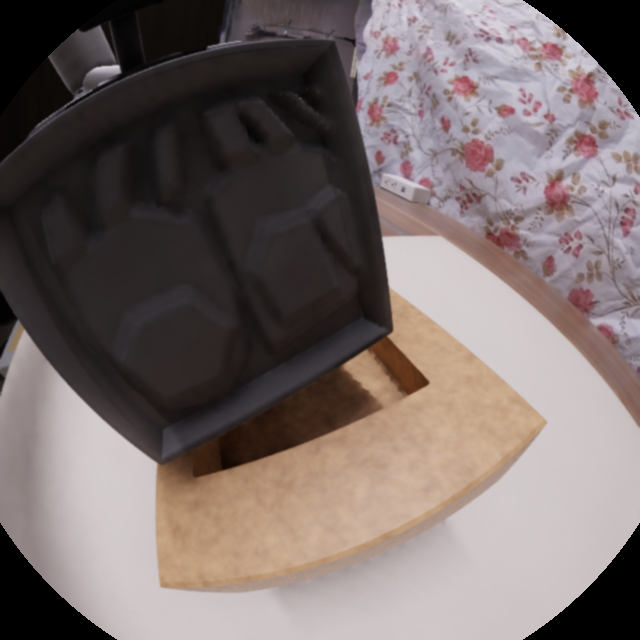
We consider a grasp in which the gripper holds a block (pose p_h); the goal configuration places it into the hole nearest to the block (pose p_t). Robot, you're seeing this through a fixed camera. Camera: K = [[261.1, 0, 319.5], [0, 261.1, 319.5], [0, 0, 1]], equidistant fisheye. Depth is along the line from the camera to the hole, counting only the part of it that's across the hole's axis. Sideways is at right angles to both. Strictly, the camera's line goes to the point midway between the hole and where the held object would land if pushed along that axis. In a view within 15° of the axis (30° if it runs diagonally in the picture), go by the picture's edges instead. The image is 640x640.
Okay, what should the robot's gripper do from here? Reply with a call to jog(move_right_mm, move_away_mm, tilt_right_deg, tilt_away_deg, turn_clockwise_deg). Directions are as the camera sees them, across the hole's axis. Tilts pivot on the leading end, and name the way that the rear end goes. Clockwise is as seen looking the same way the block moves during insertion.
jog(7.5, -0.3, 2, 1, 11)

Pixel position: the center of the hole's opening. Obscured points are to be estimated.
[282, 357]

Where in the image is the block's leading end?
[241, 334]

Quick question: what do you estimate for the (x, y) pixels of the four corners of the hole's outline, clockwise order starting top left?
[198, 338], [337, 285], [431, 383], [193, 478]

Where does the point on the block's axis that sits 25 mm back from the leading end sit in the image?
[197, 247]

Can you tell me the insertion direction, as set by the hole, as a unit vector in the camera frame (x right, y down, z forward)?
[0.22, 0.80, 0.56]

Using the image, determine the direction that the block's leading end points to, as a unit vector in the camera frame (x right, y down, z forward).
[0.24, 0.78, 0.58]

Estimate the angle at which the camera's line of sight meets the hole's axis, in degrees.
51

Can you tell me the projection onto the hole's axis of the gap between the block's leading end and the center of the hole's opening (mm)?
12.3

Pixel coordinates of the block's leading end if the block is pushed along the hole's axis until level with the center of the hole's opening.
[258, 368]

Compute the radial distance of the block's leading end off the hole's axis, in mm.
7.5
